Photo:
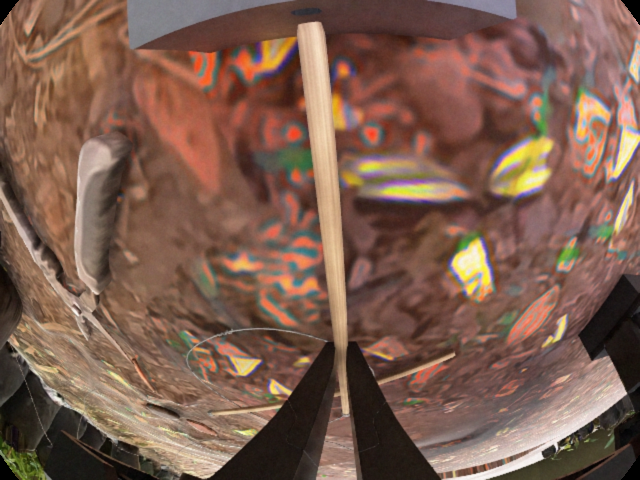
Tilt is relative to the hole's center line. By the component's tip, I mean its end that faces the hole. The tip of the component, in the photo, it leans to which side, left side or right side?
left

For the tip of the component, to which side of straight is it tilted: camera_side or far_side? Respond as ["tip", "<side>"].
["tip", "camera_side"]

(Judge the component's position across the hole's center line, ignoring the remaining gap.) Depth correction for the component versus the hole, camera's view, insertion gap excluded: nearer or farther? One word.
farther

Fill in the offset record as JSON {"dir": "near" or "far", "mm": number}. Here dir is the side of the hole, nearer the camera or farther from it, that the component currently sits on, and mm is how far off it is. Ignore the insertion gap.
{"dir": "near", "mm": 2}
